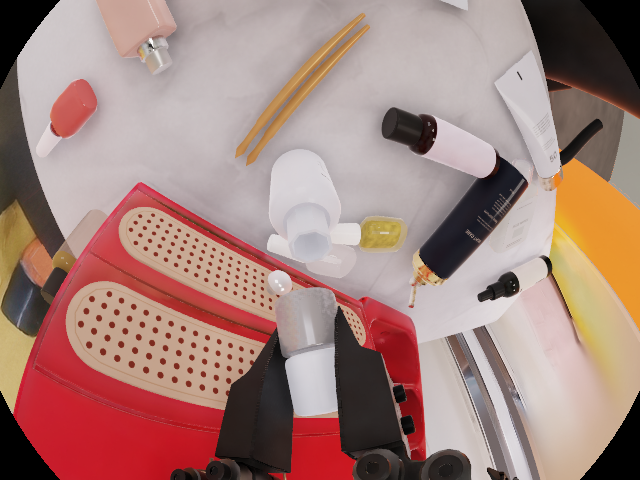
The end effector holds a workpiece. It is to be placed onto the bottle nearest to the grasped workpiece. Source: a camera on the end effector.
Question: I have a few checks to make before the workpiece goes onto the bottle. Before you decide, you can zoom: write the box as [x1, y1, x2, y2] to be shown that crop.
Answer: [180, 160, 450, 430]
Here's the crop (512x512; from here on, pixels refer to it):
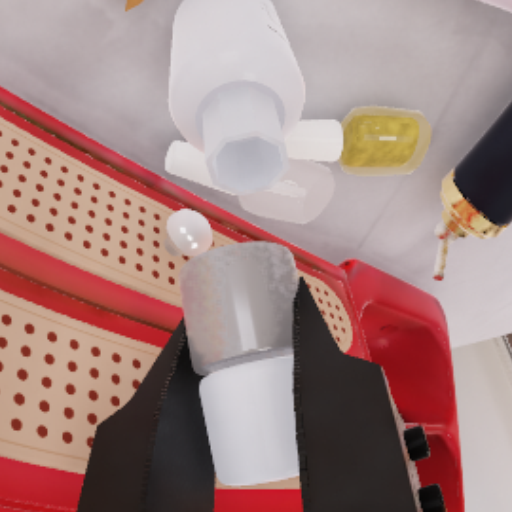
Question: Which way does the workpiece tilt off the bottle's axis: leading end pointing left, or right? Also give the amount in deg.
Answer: Left, 4°
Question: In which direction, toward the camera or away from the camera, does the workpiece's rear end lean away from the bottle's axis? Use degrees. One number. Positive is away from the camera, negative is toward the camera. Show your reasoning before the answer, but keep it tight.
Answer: If it were straight, the workpiece would be seen about 54° from end-on
It's seen about 69° from end-on
Its rear end leans 69 - 54 = 15° away from the camera, so its leading end points toward the camera
So: 15
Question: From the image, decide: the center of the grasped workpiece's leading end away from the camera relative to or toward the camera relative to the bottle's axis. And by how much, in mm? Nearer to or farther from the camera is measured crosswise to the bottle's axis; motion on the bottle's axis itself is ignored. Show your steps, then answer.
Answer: Leading end at (235, 265), bottle at (248, 165)
Gap along the axis ≈ 21.4 mm
Pushed straight on, it lands at (227, 195)
Its miss has a component of 27.0 px away from the camera
Scale that way ≈ 3.01 px/mm
Offset = 27.0 / 3.01 = 9.0 mm
So: Away, 9.0 mm
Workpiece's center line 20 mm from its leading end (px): (254, 354)
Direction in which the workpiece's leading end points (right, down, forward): [-0.21, -0.80, 0.56]
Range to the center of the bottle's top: 10.8 cm
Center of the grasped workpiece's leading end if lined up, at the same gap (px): (260, 235)
